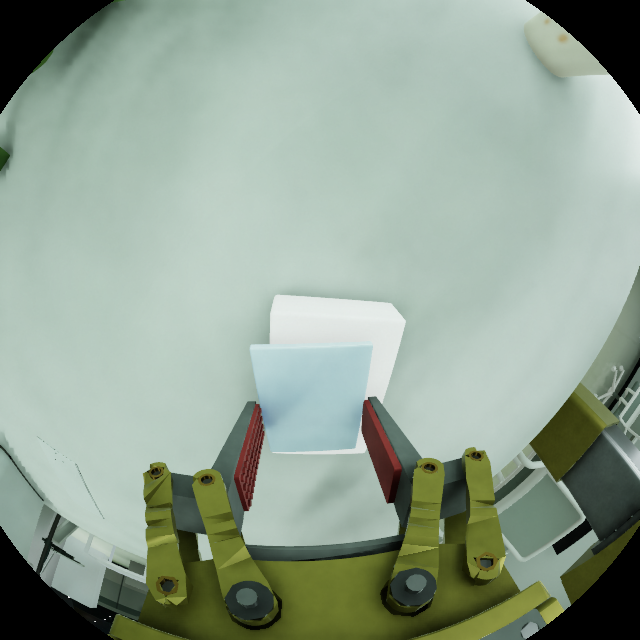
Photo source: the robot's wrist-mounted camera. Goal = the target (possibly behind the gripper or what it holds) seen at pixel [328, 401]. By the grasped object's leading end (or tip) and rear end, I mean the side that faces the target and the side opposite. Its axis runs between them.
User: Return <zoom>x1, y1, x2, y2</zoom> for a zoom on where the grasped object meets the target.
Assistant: <zoom>150, 230, 500, 580</zoom>
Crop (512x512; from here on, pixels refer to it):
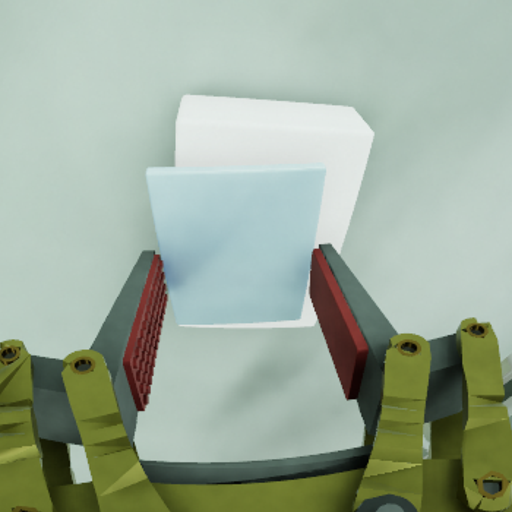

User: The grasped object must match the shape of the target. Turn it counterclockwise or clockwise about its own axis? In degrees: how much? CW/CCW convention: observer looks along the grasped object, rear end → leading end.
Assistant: clockwise, 6 deg

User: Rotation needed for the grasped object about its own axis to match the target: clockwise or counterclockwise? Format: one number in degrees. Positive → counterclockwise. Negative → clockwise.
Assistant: -6
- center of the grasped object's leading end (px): (237, 257)

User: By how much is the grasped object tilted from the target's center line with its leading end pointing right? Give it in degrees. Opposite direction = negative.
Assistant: 1

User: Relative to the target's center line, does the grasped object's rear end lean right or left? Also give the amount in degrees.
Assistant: left, 1 deg

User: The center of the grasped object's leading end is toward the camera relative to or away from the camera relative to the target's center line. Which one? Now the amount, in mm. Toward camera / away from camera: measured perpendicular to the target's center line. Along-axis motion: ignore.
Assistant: toward, 1.4 mm
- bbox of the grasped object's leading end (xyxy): [146, 161, 324, 318]
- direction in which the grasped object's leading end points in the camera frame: [-0.07, -0.49, 0.87]
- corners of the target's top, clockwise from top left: (175, 118), (376, 132), (315, 327), (177, 327)

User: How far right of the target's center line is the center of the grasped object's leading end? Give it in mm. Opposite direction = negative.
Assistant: -9.3
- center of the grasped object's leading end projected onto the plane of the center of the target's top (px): (236, 250)

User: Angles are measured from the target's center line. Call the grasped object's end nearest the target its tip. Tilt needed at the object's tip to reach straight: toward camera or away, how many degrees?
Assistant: Away, 4°

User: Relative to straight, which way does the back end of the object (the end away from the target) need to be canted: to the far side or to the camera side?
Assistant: Camera side
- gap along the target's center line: 3.7 mm
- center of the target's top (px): (261, 250)
